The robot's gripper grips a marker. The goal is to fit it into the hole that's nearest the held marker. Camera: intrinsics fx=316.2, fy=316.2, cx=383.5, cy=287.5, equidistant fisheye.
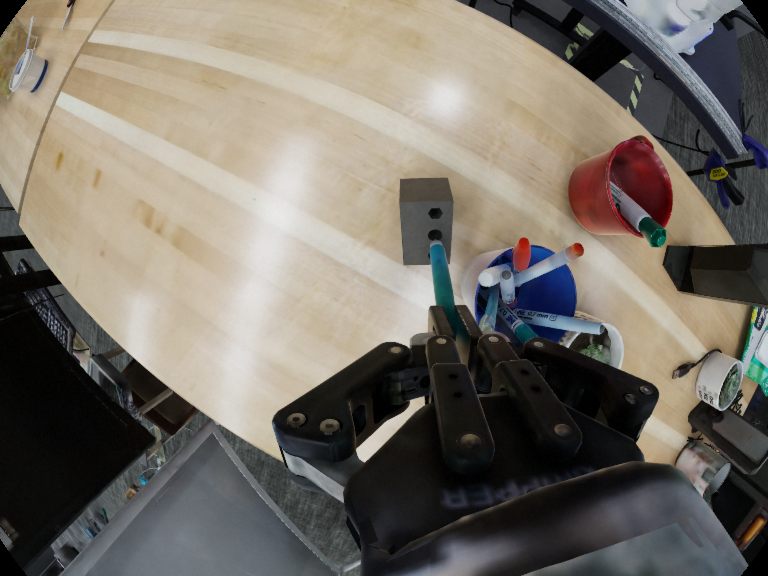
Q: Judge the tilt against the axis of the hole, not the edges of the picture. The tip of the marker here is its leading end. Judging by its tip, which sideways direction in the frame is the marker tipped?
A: Left

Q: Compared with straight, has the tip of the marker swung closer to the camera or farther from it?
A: farther

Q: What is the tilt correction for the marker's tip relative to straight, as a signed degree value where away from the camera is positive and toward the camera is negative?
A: -7°

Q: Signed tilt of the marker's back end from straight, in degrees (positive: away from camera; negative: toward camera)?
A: -7°

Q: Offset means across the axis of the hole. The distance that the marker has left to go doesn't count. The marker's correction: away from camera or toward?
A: Toward the camera.

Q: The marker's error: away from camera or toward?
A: Away from the camera.
